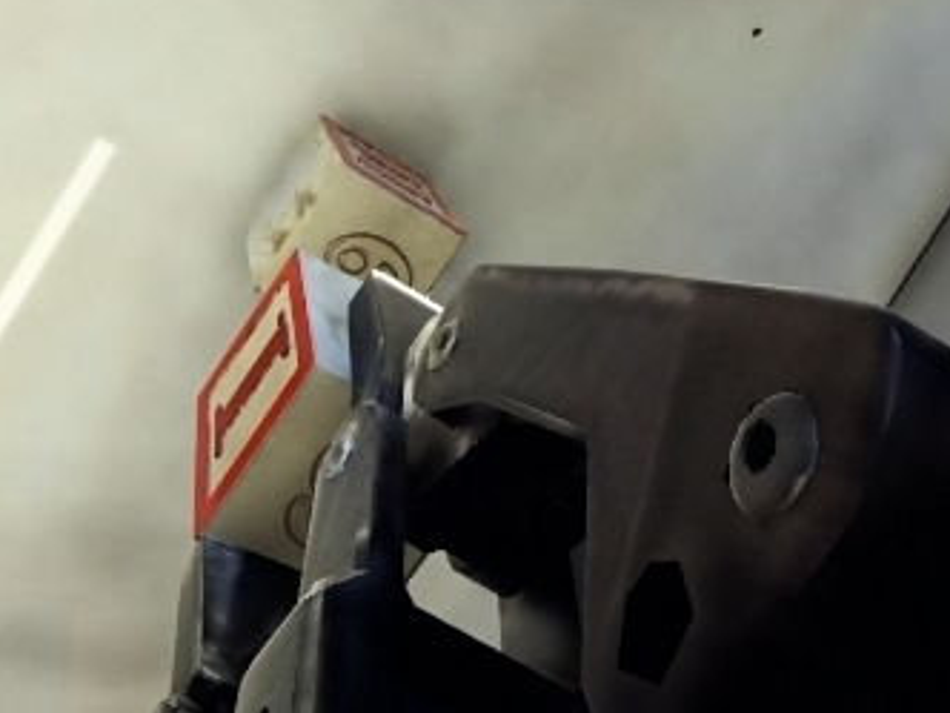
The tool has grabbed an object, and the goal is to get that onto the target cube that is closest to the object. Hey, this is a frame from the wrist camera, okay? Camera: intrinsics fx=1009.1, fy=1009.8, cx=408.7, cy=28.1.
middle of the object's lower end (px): (328, 361)
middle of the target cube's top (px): (364, 263)
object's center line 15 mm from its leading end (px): (340, 422)
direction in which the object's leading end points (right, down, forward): [-0.19, -0.28, 0.94]
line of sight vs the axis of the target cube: 27°
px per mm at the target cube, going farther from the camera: 4.7
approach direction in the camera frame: [-0.21, -0.21, 0.96]
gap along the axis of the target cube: 33.0 mm
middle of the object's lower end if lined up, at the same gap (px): (398, 351)
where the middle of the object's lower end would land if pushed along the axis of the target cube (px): (304, 270)

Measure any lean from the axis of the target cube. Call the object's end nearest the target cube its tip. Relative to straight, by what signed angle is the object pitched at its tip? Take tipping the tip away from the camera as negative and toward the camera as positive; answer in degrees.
+4°

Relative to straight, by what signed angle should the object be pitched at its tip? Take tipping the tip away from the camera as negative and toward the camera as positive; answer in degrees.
-4°

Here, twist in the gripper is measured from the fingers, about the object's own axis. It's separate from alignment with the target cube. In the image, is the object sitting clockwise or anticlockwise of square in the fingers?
clockwise

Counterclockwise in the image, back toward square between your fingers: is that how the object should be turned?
Yes

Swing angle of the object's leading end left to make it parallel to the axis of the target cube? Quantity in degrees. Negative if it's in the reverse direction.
2

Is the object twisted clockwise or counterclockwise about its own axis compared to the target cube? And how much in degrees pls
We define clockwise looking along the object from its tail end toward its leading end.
counterclockwise, 2°
